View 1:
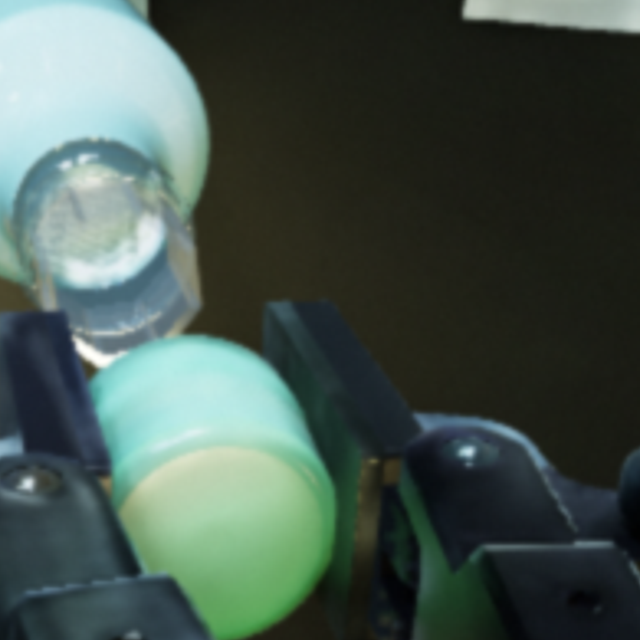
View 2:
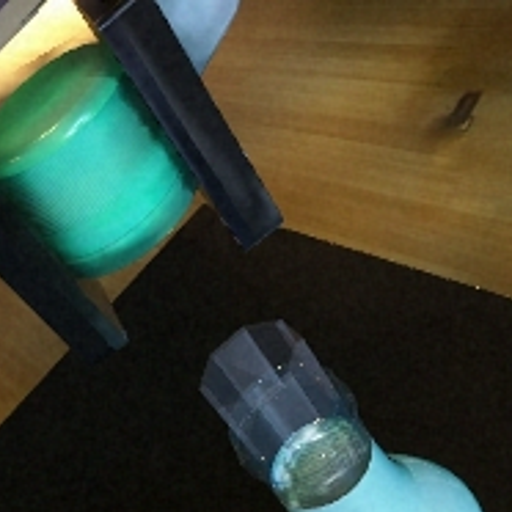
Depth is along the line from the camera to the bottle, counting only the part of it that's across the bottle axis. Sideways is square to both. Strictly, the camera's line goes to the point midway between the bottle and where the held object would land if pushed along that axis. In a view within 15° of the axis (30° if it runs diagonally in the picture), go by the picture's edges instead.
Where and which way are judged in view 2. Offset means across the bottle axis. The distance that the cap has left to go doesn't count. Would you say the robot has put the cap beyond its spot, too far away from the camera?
Yes
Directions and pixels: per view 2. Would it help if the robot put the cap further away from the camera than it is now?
No
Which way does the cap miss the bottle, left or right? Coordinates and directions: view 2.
left
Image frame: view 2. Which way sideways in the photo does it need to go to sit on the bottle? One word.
right
